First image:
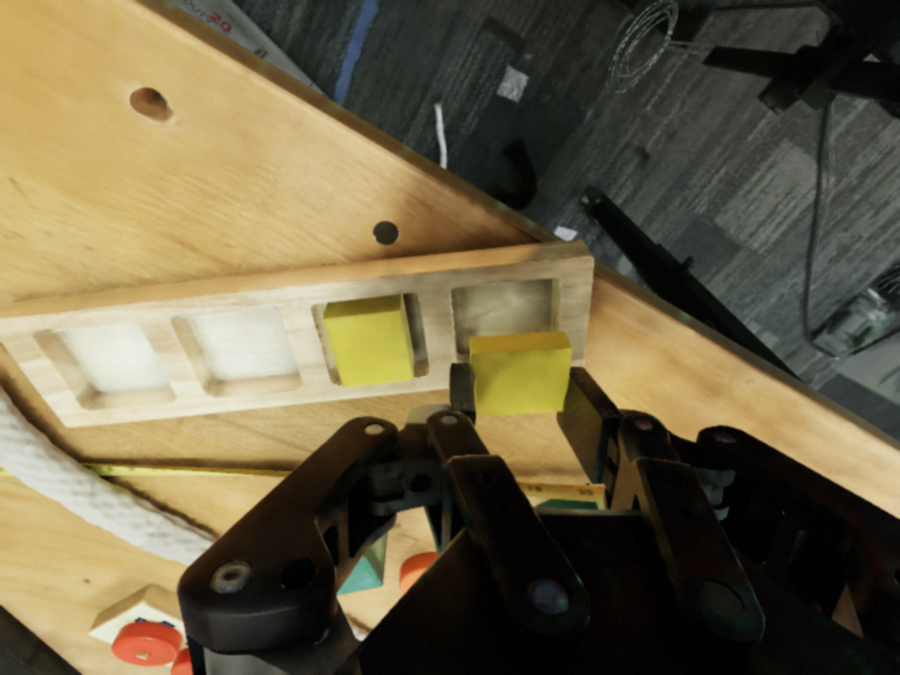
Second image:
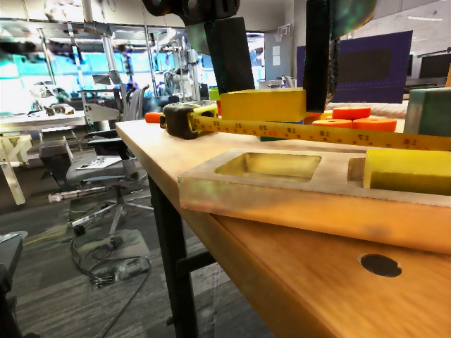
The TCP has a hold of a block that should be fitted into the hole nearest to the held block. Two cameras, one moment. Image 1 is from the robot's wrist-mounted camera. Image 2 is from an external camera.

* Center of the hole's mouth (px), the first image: (506, 327)
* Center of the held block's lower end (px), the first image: (516, 365)
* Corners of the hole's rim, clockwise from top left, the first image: (449, 287), (560, 276), (556, 363), (457, 372)
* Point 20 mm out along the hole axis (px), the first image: (514, 359)
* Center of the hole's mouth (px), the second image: (269, 164)
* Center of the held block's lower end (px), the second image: (269, 116)
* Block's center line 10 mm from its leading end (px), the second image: (269, 91)
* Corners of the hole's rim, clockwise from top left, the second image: (208, 174), (244, 152), (322, 155), (309, 183)
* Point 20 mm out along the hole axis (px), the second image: (268, 118)
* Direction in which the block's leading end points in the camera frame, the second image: [0.06, 0.94, 0.34]
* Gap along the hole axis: 21 mm
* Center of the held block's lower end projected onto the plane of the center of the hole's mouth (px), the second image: (270, 162)
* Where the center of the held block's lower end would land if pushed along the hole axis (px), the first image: (507, 332)

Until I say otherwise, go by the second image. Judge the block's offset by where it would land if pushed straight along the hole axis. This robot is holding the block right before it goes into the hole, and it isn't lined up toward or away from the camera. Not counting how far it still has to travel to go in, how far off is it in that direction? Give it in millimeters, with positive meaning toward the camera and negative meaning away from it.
-2 mm

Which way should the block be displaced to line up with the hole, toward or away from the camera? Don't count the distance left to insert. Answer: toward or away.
toward

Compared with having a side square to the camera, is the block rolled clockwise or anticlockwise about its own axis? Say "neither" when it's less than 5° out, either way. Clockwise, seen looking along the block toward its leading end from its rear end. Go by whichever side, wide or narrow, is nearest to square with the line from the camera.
Clockwise

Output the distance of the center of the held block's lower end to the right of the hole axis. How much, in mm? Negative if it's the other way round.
0

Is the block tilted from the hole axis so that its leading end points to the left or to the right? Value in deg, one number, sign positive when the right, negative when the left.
-1

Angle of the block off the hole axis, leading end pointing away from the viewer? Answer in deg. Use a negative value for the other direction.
3

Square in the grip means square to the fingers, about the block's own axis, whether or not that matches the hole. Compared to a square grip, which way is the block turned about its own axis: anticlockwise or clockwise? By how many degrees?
7° anticlockwise

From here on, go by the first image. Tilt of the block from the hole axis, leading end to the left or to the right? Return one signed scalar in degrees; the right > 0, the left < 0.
1

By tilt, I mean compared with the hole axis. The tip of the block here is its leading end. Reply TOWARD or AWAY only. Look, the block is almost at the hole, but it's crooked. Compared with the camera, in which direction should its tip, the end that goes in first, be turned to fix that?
TOWARD

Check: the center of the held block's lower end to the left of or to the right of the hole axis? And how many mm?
0 mm
